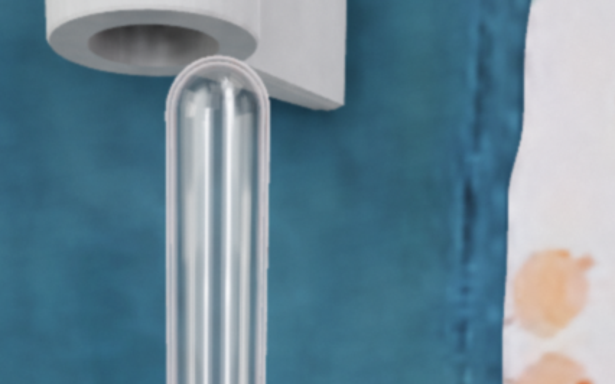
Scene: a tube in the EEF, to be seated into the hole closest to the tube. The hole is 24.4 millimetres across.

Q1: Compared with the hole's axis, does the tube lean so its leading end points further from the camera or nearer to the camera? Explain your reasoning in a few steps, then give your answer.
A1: If it were straight, the tube would be seen about 74° from end-on
It's seen about 75° from end-on
Its back end leans 75 - 74 = 1° further from the camera, so its leading end points nearer to the camera
Final answer: Nearer
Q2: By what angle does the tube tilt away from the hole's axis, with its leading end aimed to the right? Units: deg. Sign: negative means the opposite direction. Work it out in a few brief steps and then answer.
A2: Leading end at [218, 57]
50 mm back along its center line: [216, 324]
If it were straight, that would be at [217, 325]
The difference has a component of 0.6 px to the left
At about 5.08 px/mm, that's 0.6 / 5.08 = 0.1 mm
Its back end leans asin(0.1 / 50) = 0° that way
Final answer: 0
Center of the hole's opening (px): [153, 47]
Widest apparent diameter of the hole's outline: 132 px
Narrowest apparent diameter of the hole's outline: 42 px
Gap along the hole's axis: 1.4 mm
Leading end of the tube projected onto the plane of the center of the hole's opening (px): [218, 49]
